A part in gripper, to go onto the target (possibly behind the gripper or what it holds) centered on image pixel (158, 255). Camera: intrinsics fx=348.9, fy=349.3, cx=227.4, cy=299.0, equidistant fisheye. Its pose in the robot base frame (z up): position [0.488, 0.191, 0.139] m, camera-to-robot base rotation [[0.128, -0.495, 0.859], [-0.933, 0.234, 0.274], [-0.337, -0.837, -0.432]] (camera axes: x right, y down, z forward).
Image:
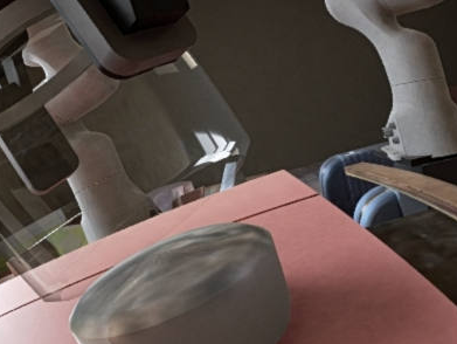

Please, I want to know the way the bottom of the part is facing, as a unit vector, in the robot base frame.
[0.11, -0.21, -0.97]

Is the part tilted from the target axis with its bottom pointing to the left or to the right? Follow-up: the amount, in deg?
Right, 13.8°

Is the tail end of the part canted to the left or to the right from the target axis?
Left

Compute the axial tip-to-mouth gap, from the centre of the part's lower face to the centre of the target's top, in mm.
12 mm

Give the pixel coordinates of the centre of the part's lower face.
x=146, y=220

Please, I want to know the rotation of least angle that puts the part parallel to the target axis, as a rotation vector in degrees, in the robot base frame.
[12, 6, 0]

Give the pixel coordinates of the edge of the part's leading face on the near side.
x=159, y=244

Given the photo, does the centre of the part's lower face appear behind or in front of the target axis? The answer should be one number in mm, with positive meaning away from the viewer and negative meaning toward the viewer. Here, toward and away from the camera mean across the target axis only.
-2

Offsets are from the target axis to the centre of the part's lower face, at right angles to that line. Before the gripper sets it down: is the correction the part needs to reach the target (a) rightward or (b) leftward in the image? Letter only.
b

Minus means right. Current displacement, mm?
-1 mm

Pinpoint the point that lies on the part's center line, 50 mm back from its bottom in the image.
x=47, y=90

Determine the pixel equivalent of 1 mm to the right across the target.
3.2

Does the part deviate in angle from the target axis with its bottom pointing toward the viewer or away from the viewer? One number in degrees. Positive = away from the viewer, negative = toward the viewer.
0.3

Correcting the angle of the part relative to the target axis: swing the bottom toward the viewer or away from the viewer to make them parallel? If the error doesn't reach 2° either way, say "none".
none

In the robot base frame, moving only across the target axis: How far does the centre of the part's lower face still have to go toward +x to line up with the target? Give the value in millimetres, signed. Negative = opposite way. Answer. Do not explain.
1

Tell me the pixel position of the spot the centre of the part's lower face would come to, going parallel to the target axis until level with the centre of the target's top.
x=162, y=255

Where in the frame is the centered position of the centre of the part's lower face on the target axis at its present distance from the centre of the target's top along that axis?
x=142, y=221
